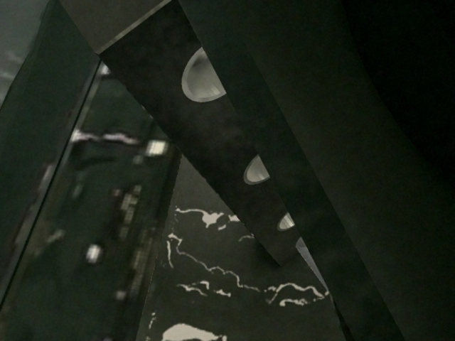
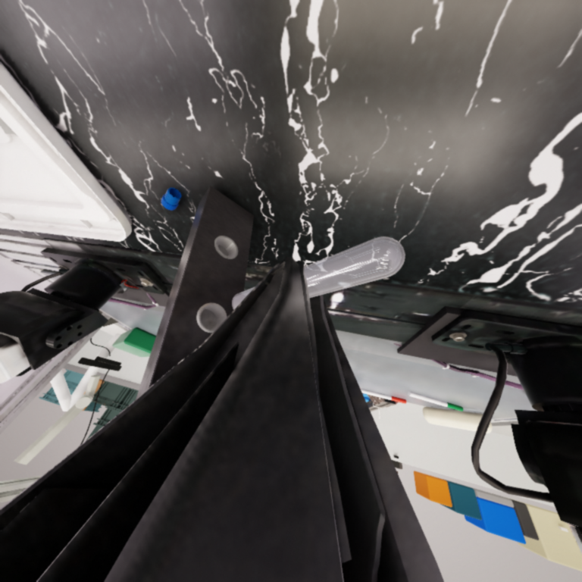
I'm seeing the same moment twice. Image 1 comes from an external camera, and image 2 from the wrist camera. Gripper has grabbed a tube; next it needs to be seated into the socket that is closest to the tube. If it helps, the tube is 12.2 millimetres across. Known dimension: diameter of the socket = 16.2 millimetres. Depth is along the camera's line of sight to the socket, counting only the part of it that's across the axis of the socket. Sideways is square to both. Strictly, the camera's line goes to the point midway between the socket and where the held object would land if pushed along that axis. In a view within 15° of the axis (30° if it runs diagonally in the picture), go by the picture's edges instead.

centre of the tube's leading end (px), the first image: (312, 236)
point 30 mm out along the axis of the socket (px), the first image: (323, 232)

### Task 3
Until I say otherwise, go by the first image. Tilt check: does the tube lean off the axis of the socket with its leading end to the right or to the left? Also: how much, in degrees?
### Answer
1.9 degrees right
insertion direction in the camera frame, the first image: [-0.53, -0.69, 0.49]

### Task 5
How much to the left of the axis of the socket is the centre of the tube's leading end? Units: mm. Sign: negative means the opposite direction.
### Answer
+3.5

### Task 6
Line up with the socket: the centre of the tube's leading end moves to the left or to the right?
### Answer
right
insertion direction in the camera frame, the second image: [-0.71, 0.29, 0.64]
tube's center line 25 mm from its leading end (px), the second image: (273, 293)
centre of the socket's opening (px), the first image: (267, 164)
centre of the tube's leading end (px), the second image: (242, 304)
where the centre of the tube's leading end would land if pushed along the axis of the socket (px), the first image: (261, 173)
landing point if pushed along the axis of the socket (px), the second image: (218, 314)

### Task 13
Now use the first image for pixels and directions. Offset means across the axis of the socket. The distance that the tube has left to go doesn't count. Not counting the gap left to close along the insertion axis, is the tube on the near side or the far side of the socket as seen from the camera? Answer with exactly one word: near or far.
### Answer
far

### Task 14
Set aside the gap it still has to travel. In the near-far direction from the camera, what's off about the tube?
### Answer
It's too far from the camera.
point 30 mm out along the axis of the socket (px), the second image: (237, 306)

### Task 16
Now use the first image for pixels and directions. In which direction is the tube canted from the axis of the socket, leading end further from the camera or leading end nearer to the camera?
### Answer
further

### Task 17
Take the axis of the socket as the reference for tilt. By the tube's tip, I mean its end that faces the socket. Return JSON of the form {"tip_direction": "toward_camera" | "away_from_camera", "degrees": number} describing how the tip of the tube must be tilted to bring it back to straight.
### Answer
{"tip_direction": "toward_camera", "degrees": 2.9}
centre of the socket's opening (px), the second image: (212, 317)
